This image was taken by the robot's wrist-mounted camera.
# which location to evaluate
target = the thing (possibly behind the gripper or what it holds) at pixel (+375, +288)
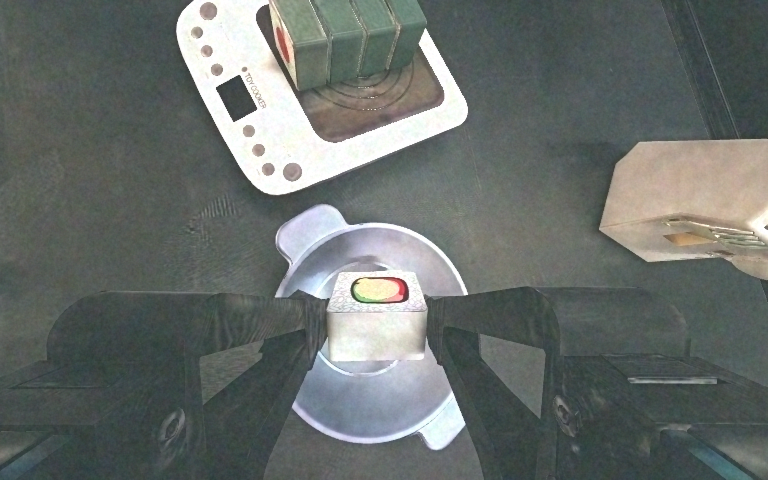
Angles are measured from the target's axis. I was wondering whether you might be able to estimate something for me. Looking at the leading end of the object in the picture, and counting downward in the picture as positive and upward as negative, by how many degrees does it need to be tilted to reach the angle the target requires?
+26°
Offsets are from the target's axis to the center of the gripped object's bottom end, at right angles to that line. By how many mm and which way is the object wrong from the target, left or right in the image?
1 mm left
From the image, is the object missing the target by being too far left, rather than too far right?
Yes
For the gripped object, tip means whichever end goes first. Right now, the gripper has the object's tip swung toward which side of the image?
Right
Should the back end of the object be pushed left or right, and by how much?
Right, 11°
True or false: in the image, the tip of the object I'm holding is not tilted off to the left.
True
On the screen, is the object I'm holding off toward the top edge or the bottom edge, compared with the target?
bottom
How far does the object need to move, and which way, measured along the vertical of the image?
2 mm toward the top
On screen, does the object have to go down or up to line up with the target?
Up
